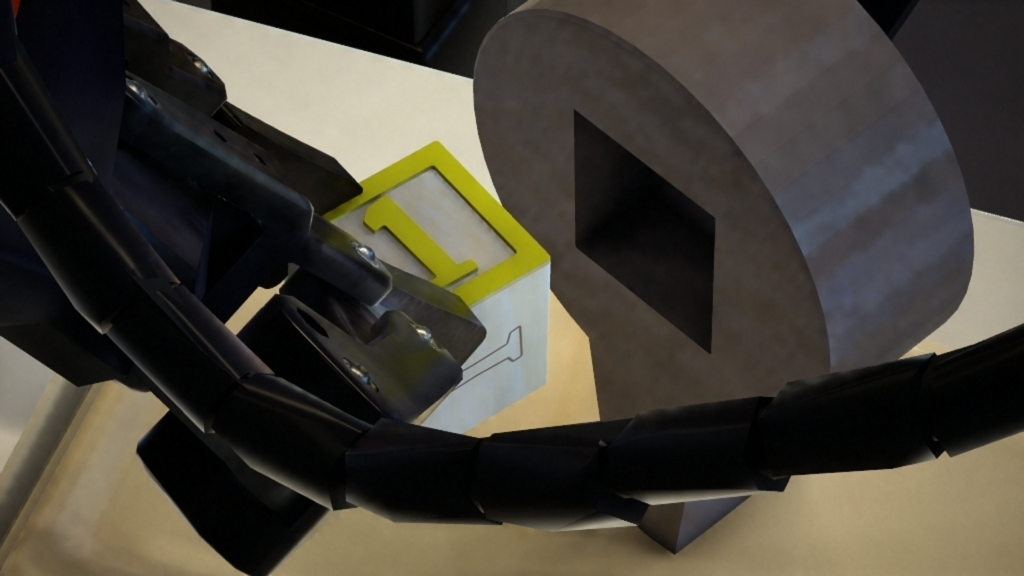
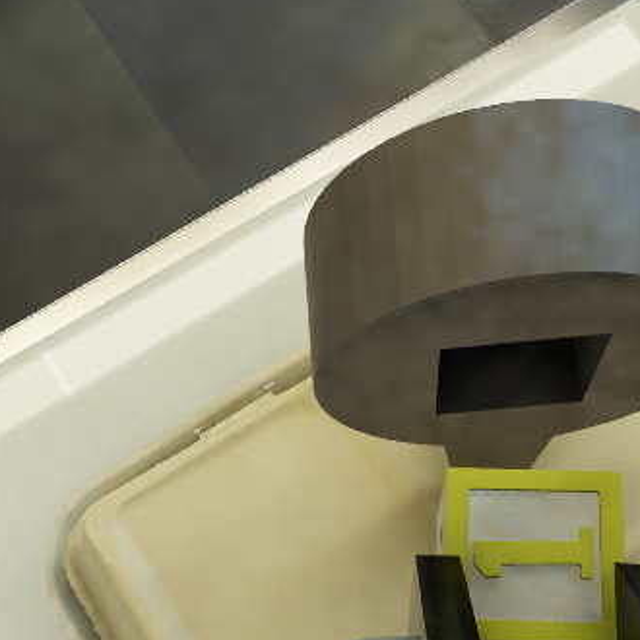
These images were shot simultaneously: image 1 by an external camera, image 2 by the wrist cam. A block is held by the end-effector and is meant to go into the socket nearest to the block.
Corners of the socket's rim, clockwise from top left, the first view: [573, 108], [715, 218], [711, 355], [575, 247]
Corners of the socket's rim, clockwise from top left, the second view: [439, 349], [612, 332], [582, 401], [435, 415]
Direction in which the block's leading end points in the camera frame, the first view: [0.80, -0.46, 0.38]
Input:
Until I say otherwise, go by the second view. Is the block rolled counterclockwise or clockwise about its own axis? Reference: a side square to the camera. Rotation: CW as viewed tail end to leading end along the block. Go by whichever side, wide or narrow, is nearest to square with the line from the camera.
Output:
Clockwise
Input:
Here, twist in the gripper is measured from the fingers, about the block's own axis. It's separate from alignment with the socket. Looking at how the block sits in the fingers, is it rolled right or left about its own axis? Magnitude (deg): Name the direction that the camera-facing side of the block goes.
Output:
Left, 3 degrees
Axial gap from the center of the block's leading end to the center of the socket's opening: 28.5 mm
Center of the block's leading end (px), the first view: [493, 262]
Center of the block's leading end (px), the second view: [521, 497]
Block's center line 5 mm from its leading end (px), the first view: [466, 277]
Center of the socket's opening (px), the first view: [643, 233]
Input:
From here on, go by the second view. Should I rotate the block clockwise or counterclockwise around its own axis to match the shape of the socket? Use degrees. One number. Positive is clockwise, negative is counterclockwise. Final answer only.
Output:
-2
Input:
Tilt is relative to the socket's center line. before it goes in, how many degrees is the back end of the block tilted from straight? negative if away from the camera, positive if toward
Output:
+2°
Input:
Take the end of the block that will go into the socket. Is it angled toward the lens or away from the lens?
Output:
Away from the lens
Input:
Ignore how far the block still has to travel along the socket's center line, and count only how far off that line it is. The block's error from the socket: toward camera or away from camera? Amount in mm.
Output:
Toward camera, 13.3 mm.
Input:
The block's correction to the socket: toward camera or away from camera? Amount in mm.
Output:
Away from camera, 13.3 mm.
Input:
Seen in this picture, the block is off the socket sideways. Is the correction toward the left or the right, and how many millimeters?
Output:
Toward the right, 1.8 mm
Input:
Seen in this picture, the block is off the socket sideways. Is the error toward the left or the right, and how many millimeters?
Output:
Toward the left, 1.8 mm
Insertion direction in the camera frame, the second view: [-0.07, -0.97, 0.24]
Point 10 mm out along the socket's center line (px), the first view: [597, 266]
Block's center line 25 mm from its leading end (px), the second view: [522, 633]
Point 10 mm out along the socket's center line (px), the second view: [522, 424]
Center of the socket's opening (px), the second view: [516, 377]
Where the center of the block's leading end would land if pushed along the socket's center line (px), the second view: [503, 351]
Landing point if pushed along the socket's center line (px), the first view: [627, 166]
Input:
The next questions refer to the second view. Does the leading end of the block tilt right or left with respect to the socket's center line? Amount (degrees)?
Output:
Right, 6 degrees
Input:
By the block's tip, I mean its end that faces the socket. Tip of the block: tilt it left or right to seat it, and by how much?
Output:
Left by 6°
